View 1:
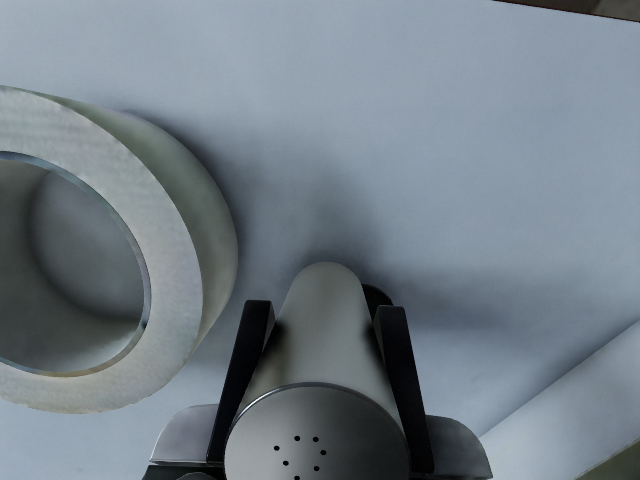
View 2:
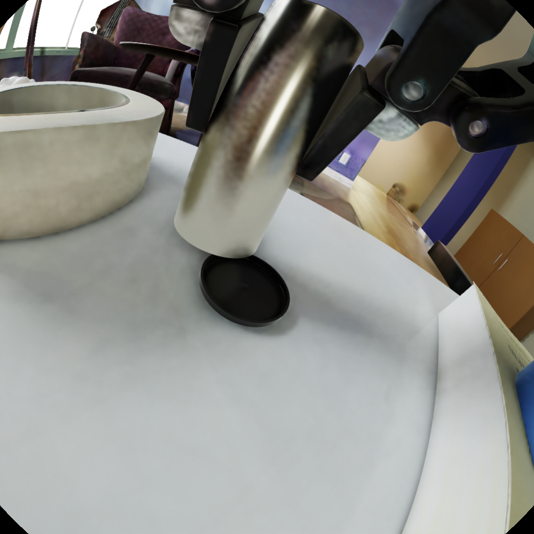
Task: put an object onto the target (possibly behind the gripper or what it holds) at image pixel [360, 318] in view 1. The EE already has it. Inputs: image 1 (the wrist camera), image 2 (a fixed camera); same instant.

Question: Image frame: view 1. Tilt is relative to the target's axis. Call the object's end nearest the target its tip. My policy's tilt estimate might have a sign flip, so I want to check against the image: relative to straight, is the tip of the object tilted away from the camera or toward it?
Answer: The tip is tilted away from the camera.
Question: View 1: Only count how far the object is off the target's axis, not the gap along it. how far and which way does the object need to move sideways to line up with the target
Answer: 14.3 mm right
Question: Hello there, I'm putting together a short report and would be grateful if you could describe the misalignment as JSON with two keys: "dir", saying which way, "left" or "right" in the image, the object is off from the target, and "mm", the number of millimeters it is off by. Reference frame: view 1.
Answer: {"dir": "left", "mm": 14.3}
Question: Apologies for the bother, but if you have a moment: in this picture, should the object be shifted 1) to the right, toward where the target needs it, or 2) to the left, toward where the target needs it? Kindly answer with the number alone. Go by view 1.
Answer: 1
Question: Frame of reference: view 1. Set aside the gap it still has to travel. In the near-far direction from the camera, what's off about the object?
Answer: It's too near the camera.
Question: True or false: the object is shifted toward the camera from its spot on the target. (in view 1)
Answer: True
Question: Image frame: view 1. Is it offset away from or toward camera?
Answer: Toward
